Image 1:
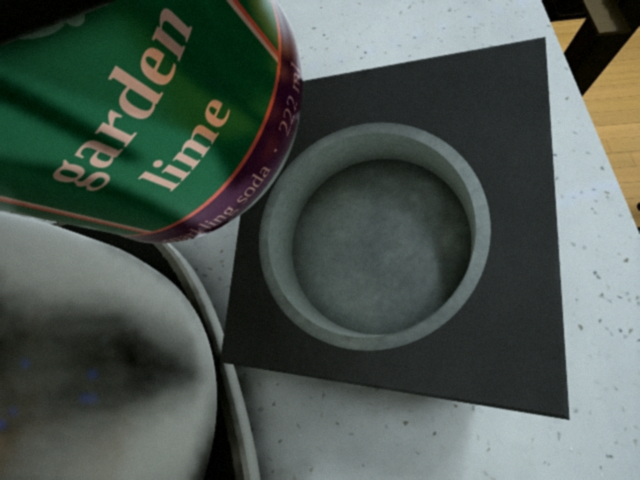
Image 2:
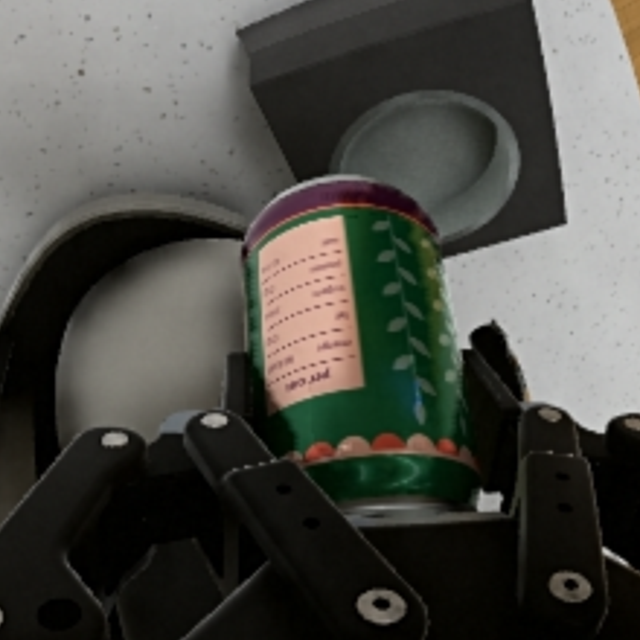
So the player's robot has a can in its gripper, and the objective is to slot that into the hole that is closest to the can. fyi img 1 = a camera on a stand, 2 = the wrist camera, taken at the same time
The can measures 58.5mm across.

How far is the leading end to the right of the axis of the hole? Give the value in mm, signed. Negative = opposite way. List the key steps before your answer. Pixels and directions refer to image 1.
Leading end at [202, 125], hole at [360, 228]
Gap along the axis ≈ 36.6 mm
Pushed straight in, it lands at [275, 183]
Its miss has a component of 85.7 px to the left
Scale that way ≈ 2.99 px/mm
Offset = 85.7 / 2.99 = 28.7 mm
Answer: -28.7
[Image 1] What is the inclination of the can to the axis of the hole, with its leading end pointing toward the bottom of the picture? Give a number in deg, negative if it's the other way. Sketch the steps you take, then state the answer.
Leading end at [202, 125]
30 mm back along its center line: [68, 36]
If it were straight, that would be at [72, 21]
The difference has a component of 13.4 px toward the bottom of the picture
At about 5.47 px/mm, that's 13.4 / 5.47 = 2.4 mm
Its back end leans asin(2.4 / 30) = 5° that way, so its leading end points toward the top of the picture
Answer: -5
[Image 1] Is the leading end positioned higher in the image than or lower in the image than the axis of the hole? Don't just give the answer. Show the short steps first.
Leading end at [202, 125], hole at [360, 228]
Gap along the axis ≈ 36.6 mm
Pushed straight in, it lands at [275, 183]
Its miss has a component of 55.4 px toward the top of the picture
Scale that way ≈ 3.02 px/mm
Offset = 55.4 / 3.02 = 18.3 mm
Answer: higher
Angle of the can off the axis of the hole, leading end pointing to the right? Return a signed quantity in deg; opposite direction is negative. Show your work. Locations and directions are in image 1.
Leading end at [202, 125]
30 mm back along its center line: [68, 36]
If it were straight, that would be at [72, 21]
The difference has a component of 2.5 px to the left
At about 4.85 px/mm, that's 2.5 / 4.85 = 0.5 mm
Its back end leans asin(0.5 / 30) = 1° that way, so its leading end points to the right
Answer: 1
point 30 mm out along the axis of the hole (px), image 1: [327, 192]
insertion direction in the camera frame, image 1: [0.35, 0.22, 0.91]
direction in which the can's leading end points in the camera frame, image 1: [0.36, 0.14, 0.92]
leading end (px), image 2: [338, 238]
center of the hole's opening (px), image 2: [426, 175]
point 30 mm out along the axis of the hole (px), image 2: [442, 232]
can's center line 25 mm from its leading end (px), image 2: [346, 305]
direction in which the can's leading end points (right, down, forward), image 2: [0.00, -0.80, 0.61]
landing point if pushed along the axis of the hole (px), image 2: [329, 166]
